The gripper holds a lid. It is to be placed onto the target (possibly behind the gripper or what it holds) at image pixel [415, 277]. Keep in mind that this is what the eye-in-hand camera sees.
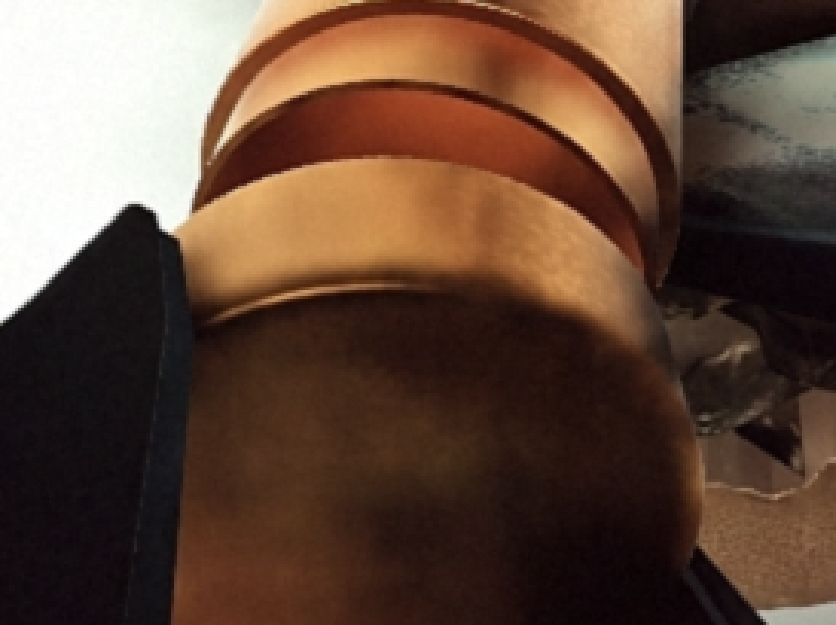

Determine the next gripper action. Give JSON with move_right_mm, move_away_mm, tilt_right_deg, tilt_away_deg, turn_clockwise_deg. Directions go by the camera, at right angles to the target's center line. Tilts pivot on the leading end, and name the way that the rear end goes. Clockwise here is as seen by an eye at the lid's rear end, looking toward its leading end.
{"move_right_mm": 0.1, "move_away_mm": -0.3, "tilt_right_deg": -10, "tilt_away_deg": 6, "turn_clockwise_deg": 0}
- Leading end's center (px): (384,393)
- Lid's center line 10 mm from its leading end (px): (386,525)
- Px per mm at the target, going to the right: 15.5
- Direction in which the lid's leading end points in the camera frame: [0.01, -0.49, 0.87]
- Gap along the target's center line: 10.0 mm
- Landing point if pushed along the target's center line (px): (412,280)
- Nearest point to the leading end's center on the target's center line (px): (387,390)
